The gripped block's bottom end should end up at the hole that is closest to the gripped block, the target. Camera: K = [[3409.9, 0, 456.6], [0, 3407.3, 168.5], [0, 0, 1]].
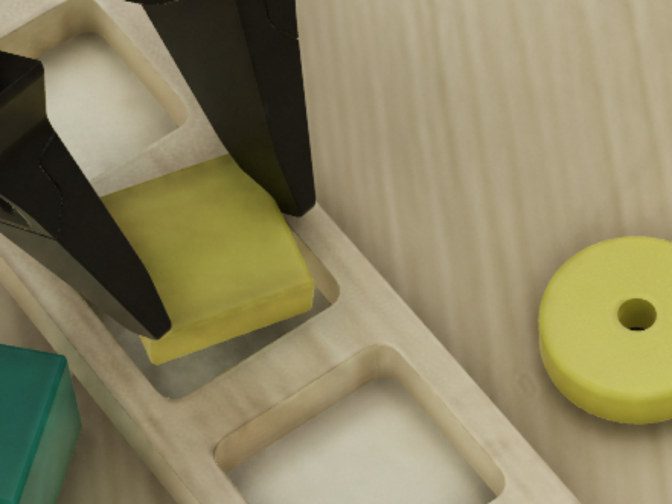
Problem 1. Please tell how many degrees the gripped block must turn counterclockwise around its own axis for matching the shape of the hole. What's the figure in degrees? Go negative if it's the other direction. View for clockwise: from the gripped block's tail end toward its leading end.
12
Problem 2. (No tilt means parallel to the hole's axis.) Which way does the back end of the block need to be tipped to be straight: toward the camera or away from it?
The back end needs to be tipped away from the camera.
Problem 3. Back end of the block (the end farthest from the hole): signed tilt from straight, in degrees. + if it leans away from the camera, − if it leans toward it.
-6°
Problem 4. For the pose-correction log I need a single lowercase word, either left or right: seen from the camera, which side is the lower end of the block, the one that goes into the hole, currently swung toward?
left
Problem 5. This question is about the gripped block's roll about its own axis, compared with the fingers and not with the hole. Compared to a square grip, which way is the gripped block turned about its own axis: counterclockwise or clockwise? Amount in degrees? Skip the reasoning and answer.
Clockwise, 22°
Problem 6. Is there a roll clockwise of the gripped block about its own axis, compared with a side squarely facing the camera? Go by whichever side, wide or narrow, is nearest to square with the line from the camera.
No
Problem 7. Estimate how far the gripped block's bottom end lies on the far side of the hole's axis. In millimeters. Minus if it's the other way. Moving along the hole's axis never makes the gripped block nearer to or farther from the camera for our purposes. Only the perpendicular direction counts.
-0.6
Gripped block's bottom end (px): (201, 269)
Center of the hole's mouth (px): (200, 277)
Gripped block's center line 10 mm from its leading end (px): (202, 242)
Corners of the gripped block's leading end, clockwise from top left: (89, 227), (247, 173), (313, 311), (152, 368)
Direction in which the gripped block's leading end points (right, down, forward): [-0.09, 0.51, 0.86]
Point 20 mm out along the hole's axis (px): (189, 217)
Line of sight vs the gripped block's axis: 29°
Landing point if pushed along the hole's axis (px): (202, 280)
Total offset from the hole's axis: 0.7 mm
